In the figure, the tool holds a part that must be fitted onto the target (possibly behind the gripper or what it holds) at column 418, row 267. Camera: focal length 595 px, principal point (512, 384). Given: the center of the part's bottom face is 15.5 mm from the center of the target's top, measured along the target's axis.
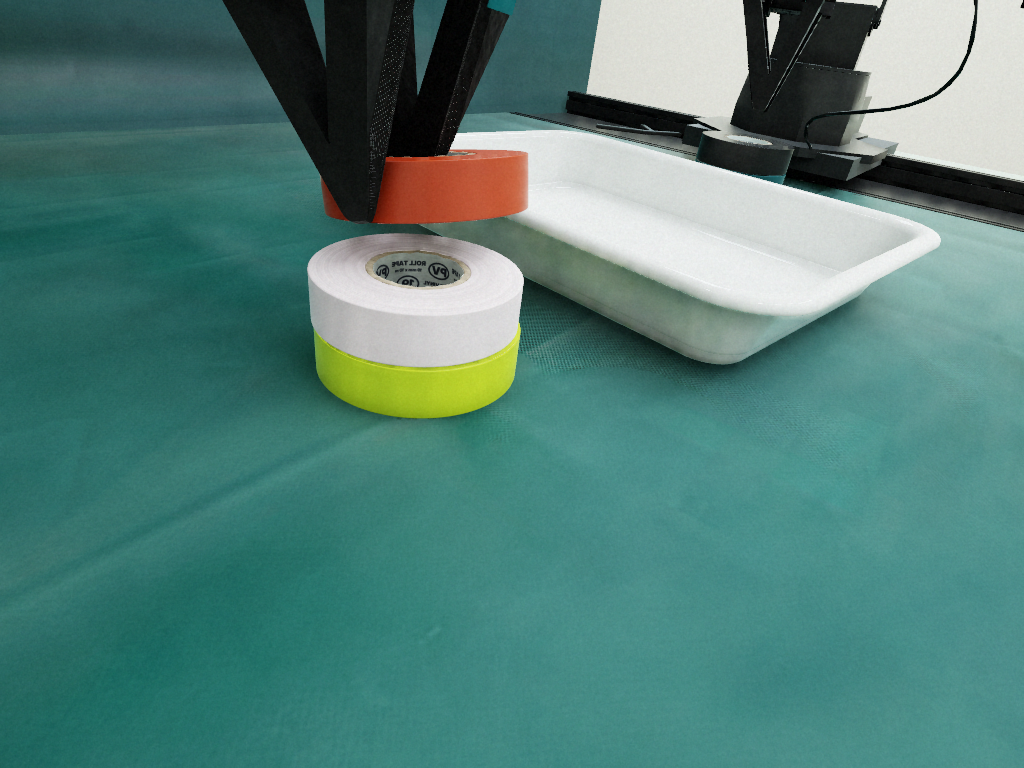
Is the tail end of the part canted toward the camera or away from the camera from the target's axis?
Away
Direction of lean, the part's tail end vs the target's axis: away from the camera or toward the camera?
Away
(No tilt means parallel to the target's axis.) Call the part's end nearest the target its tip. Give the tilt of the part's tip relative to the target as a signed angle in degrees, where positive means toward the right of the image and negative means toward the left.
+6°
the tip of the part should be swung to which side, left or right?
left
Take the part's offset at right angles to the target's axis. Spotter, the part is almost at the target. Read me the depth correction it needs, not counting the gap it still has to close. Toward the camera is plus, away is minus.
+21 mm
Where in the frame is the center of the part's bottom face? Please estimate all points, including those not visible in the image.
(428, 208)
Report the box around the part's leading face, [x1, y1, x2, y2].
[325, 196, 528, 224]
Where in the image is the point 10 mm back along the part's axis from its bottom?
(426, 180)
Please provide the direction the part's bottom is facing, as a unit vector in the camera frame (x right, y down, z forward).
[0.01, 0.91, 0.40]
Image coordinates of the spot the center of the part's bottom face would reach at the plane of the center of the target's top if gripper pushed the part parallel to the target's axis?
(427, 248)
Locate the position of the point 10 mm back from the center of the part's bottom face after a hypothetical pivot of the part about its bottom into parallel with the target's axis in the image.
(429, 181)
